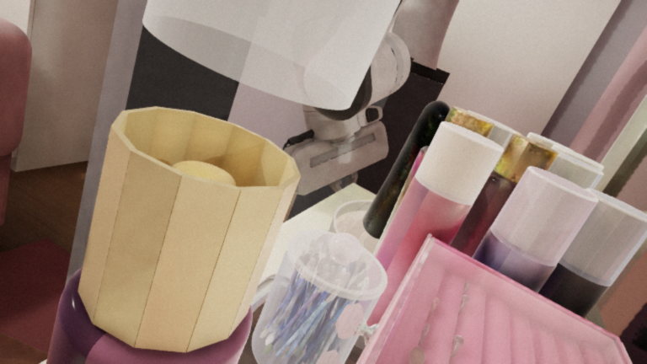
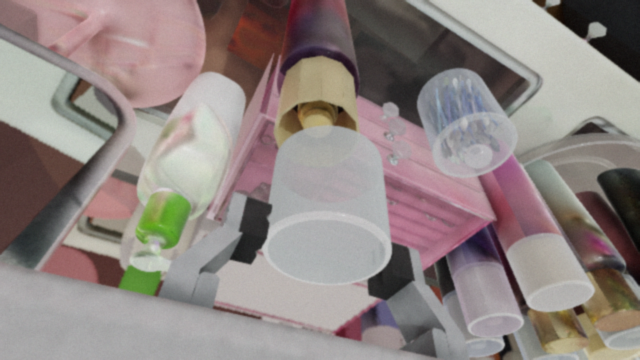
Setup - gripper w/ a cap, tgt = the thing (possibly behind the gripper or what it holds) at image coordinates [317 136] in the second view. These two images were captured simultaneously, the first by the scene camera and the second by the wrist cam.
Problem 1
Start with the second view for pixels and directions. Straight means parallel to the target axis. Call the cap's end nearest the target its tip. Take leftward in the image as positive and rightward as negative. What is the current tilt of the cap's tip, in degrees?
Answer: -2°

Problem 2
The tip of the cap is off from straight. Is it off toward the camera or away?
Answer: toward

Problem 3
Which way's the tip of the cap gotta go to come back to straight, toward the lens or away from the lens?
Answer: Away

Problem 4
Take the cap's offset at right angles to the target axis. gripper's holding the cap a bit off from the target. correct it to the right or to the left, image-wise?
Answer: to the left

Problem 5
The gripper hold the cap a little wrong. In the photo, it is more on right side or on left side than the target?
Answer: Right side

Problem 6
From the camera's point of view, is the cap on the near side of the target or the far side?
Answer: The far side.

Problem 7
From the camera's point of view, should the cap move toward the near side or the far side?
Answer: Toward the near side.

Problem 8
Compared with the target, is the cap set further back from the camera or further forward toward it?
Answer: Further back
